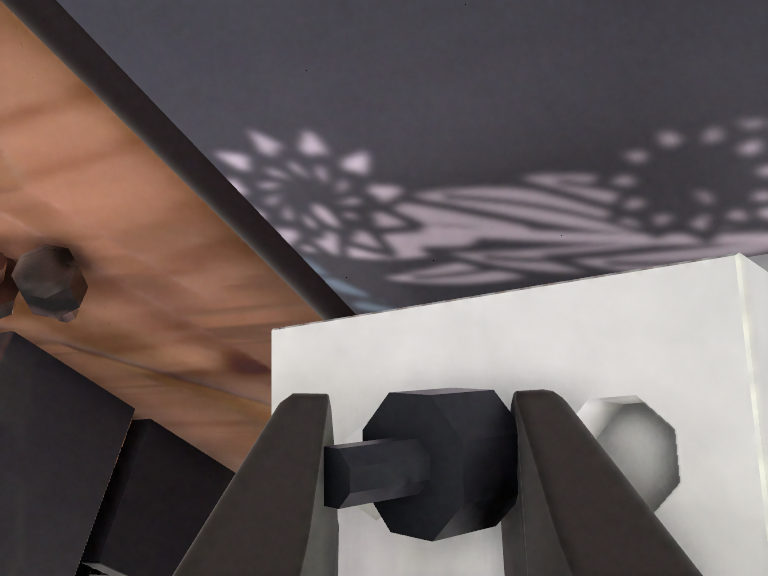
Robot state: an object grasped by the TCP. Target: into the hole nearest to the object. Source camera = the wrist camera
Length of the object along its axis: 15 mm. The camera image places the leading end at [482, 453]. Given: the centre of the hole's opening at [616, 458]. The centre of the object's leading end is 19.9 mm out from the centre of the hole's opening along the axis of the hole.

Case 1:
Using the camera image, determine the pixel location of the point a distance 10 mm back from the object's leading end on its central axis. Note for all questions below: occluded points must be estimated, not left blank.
[383, 469]
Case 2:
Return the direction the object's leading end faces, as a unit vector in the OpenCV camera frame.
[0.73, 0.02, 0.68]
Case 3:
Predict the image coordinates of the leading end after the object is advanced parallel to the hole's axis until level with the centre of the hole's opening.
[592, 455]
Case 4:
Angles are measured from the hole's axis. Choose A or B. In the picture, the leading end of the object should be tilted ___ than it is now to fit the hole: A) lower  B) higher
A
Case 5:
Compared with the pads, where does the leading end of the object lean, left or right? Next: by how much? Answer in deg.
right, 46 degrees
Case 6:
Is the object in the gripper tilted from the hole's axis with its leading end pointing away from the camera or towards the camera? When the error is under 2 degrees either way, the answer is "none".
towards
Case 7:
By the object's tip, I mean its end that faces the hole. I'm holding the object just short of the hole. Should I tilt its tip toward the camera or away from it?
Away from the camera.
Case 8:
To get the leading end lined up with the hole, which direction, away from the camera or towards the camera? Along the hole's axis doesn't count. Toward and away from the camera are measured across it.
towards
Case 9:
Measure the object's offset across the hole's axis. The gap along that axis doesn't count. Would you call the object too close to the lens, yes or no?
No
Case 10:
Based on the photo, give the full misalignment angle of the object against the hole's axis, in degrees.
13 degrees
